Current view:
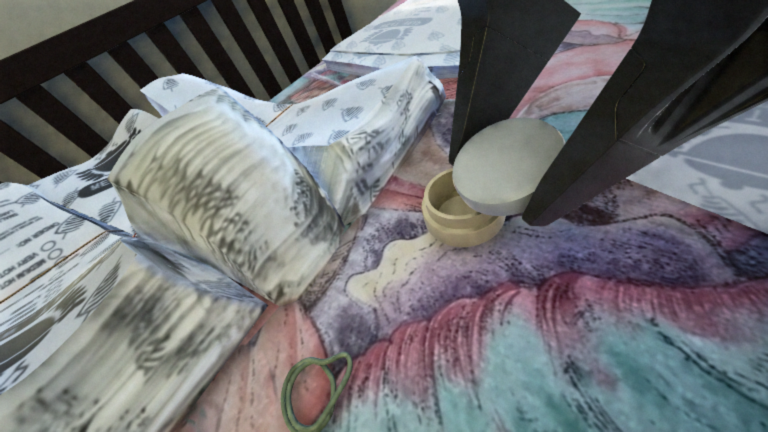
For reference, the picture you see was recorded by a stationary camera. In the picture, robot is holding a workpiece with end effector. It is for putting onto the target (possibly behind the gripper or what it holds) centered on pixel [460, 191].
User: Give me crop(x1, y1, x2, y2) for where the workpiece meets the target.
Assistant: crop(390, 60, 730, 400)
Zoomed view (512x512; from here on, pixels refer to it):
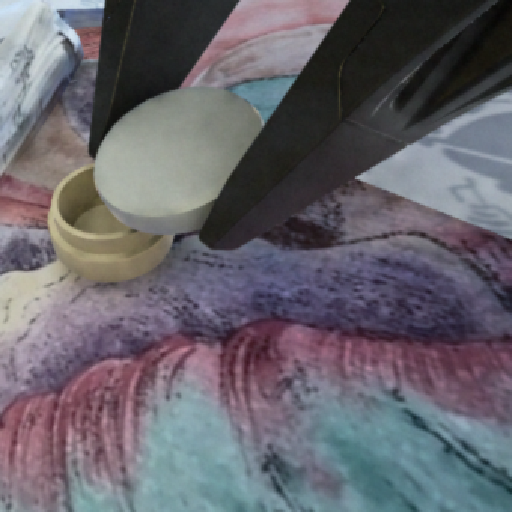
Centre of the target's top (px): (105, 197)
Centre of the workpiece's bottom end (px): (178, 167)
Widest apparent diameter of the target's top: 115 px
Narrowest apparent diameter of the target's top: 79 px
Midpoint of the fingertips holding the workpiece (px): (158, 201)
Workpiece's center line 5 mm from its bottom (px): (172, 156)
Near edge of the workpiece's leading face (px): (190, 233)
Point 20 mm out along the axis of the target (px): (98, 146)
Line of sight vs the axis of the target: 45°
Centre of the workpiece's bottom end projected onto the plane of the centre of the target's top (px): (176, 211)
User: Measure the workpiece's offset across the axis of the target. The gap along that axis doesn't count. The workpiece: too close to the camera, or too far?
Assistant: Too close
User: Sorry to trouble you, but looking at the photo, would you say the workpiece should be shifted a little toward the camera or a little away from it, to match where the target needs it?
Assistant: away
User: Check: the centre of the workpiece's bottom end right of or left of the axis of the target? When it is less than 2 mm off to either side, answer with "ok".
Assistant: Right
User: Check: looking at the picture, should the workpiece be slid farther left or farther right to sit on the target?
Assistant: Farther left
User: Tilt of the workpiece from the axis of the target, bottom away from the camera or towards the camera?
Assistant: Away
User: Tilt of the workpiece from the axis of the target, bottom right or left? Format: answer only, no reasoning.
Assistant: Right
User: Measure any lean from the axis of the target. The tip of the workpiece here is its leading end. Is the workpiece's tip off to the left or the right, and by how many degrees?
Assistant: The right, 16°
